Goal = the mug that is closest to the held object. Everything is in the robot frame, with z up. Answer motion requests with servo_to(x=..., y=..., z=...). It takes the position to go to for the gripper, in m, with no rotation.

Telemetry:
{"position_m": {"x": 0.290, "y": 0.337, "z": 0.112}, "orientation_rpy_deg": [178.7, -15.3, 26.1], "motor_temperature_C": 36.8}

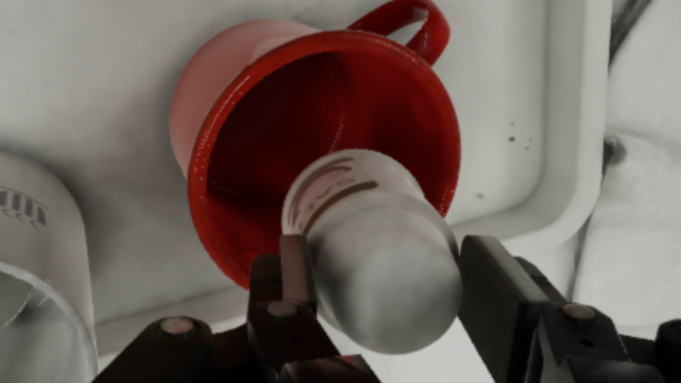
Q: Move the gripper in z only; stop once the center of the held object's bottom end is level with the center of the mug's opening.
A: servo_to(x=0.290, y=0.337, z=0.104)
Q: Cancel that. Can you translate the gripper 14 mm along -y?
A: servo_to(x=0.290, y=0.323, z=0.112)
